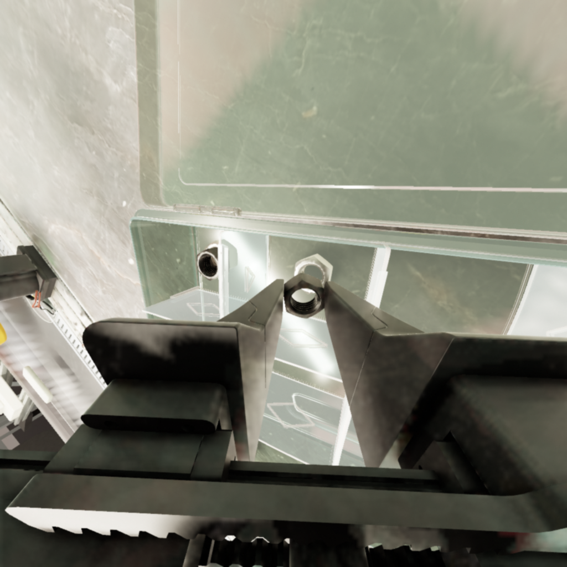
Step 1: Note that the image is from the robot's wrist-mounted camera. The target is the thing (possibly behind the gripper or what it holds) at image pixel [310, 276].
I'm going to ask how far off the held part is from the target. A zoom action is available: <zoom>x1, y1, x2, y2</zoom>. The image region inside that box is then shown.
<zoom>280, 250, 380, 350</zoom>
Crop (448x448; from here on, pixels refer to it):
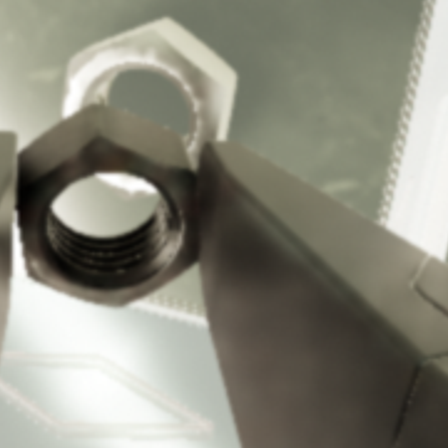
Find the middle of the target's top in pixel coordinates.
(136, 119)
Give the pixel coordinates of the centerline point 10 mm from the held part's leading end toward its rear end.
(108, 224)
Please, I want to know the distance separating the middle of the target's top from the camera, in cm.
12.9 cm
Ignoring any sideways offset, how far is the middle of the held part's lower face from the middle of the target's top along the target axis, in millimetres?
18 mm
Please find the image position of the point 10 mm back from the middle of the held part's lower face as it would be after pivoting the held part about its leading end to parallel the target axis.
(78, 210)
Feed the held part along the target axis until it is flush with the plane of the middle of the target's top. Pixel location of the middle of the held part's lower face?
(137, 143)
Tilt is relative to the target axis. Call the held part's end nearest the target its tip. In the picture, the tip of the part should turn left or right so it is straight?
right
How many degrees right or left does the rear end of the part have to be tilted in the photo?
20° left.
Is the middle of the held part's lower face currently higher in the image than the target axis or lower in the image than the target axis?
Lower
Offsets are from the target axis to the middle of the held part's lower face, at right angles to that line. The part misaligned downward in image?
Yes
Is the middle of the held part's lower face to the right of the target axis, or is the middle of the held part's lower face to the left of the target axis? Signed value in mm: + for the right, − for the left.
0
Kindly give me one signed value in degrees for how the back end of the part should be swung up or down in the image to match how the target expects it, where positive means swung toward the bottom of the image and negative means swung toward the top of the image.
-9°
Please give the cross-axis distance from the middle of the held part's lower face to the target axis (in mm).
4 mm
